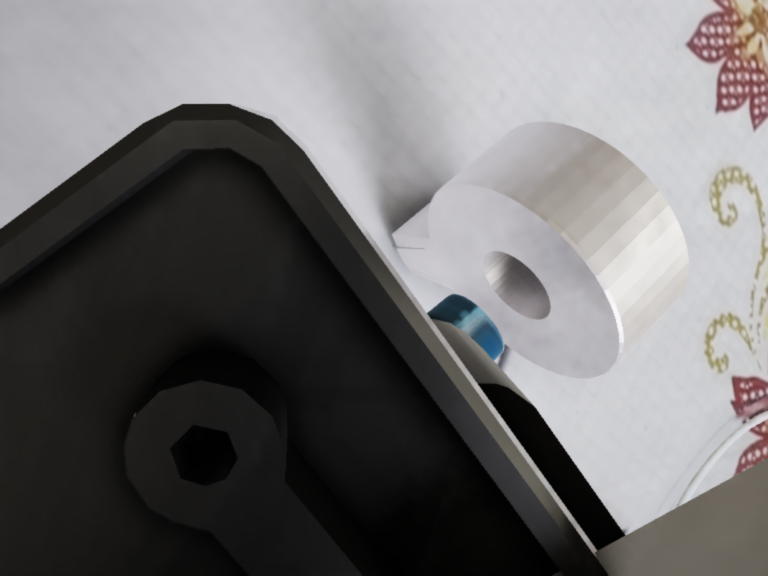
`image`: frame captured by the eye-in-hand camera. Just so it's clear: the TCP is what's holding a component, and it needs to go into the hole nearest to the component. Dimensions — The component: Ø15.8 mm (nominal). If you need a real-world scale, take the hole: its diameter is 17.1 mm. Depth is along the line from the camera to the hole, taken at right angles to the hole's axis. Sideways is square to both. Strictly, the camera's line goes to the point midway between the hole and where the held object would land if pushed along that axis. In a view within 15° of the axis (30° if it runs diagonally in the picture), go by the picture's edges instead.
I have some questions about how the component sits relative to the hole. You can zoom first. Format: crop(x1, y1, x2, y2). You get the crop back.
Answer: crop(440, 170, 630, 360)
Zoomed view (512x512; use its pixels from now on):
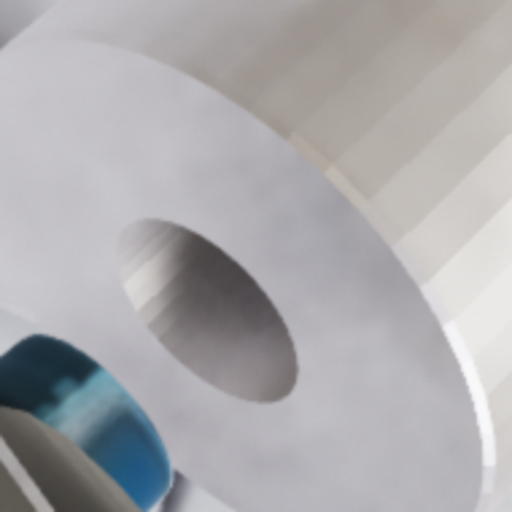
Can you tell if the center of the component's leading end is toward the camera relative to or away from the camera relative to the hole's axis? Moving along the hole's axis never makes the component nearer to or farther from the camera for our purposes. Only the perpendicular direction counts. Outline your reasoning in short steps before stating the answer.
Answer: Leading end at [94, 415], hole at [204, 312]
Gap along the axis ≈ 13.7 mm
Pushed straight in, it lands at [220, 297]
Its miss has a component of 22.1 px toward the camera
Scale that way ≈ 6.64 px/mm
Offset = 22.1 / 6.64 = 3.3 mm
Answer: toward
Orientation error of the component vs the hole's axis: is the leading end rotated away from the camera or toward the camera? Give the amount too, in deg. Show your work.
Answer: If it were straight, the component would be seen about 66° from end-on
It's seen about 68° from end-on
Its tail end leans 68 - 66 = 2° away from the camera, so its leading end points toward the camera
Answer: toward, 2°
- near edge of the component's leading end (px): [125, 386]
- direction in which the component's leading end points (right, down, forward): [0.72, -0.61, 0.33]
